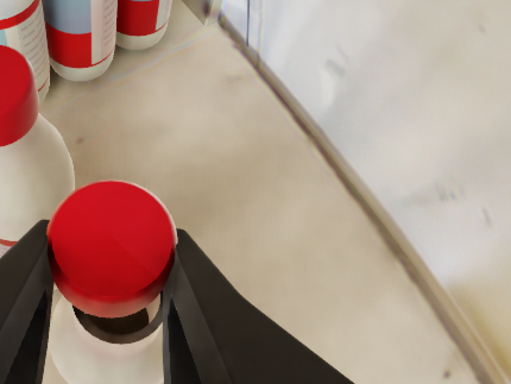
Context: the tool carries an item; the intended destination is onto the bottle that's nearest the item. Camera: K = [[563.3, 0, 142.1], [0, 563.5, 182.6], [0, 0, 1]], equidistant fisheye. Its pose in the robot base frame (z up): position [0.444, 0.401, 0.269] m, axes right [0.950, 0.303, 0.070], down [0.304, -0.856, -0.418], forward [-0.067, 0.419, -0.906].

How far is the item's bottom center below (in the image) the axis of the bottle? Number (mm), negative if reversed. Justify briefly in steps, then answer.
Bottom at (110, 258), bottle at (120, 295)
Gap along the axis ≈ 6.4 mm
Pushed straight on, it lands at (109, 267)
Its miss has a component of 28.4 px toward the top of the picture
Scale that way ≈ 4.46 px/mm
Offset = 28.4 / 4.46 = 6.4 mm
So: -6.4
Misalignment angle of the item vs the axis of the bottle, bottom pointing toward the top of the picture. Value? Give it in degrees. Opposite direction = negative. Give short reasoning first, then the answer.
Bottom at (110, 258)
10 mm back along its center line: (111, 244)
If it were straight, that would be at (111, 243)
The difference has a component of 1.0 px toward the bottom of the picture
At about 4.98 px/mm, that's 1.0 / 4.98 = 0.2 mm
Its rear end leans asin(0.2 / 10) = 1° that way, so its bottom points toward the top of the picture
So: 1
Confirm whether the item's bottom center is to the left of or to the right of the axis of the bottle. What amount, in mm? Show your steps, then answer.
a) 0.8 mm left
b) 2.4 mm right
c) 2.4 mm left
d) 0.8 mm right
Bottom at (110, 258), bottle at (120, 295)
Gap along the axis ≈ 6.4 mm
Pushed straight on, it lands at (109, 267)
Its miss has a component of 11.2 px to the left
Scale that way ≈ 4.63 px/mm
Offset = 11.2 / 4.63 = 2.4 mm
So: c
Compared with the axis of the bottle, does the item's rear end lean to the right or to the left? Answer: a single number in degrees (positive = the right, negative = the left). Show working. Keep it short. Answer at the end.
Bottom at (110, 258)
10 mm back along its center line: (111, 244)
If it were straight, that would be at (111, 243)
The difference has a component of 0.4 px to the right
At about 5.26 px/mm, that's 0.4 / 5.26 = 0.1 mm
Its rear end leans asin(0.1 / 10) = 1° that way, so its bottom points to the left
So: 1
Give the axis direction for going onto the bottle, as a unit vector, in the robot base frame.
[0.00, 0.00, -1.00]
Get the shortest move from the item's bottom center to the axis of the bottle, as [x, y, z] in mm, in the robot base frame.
[4.2, -5.3, 0.0]
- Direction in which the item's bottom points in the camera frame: [-0.08, 0.40, 0.91]
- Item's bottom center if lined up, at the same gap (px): (121, 288)
